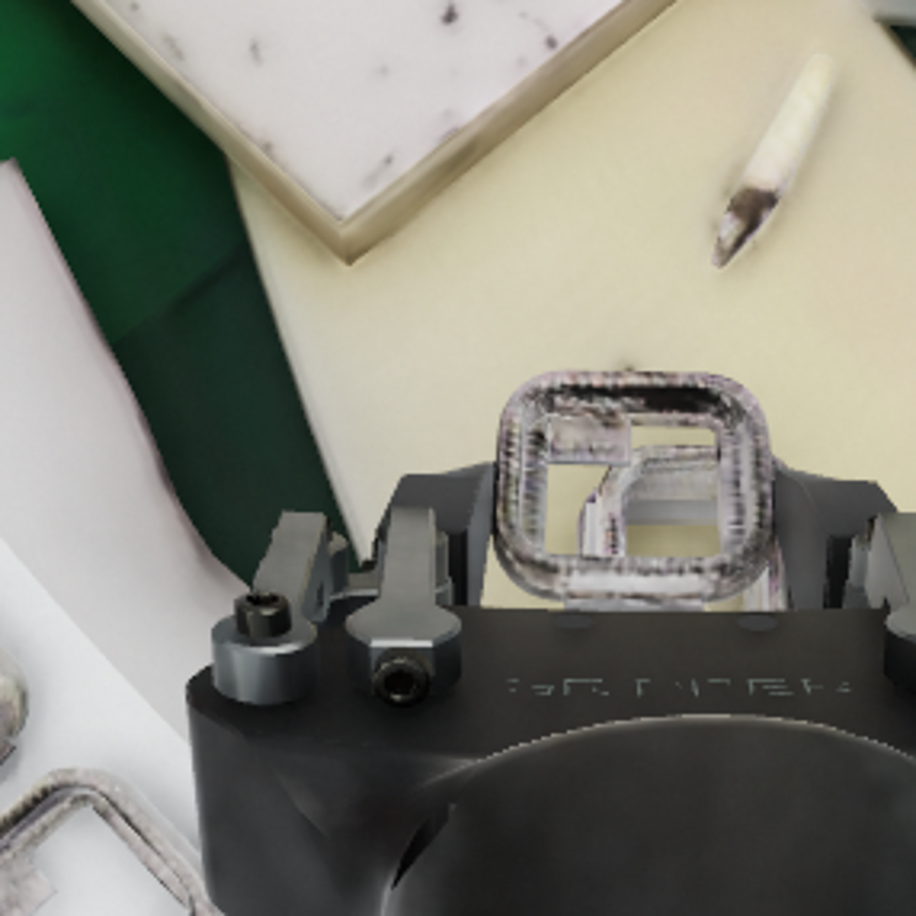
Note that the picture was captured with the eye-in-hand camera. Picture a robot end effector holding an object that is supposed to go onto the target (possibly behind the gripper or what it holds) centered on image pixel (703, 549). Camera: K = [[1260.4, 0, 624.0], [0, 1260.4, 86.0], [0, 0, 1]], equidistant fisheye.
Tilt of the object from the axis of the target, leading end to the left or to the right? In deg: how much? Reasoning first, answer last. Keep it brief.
Leading end at (632, 497)
10 mm back along its center line: (635, 472)
If it were straight, that would be at (636, 477)
The difference has a component of 2.5 px to the left
At about 5.71 px/mm, that's 2.5 / 5.71 = 0.4 mm
Its tail end leans asin(0.4 / 10) = 2° that way, so its leading end points to the right
So: right, 2°
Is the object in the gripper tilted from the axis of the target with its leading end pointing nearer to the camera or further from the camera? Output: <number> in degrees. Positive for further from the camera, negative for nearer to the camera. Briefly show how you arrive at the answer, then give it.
If it were straight, the object would be seen about 21° from end-on
It's seen about 27° from end-on
Its tail end leans 27 - 21 = 6° further from the camera, so its leading end points nearer to the camera
So: -6
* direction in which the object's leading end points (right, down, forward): [-0.04, 0.71, 0.70]
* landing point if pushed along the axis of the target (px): (624, 544)
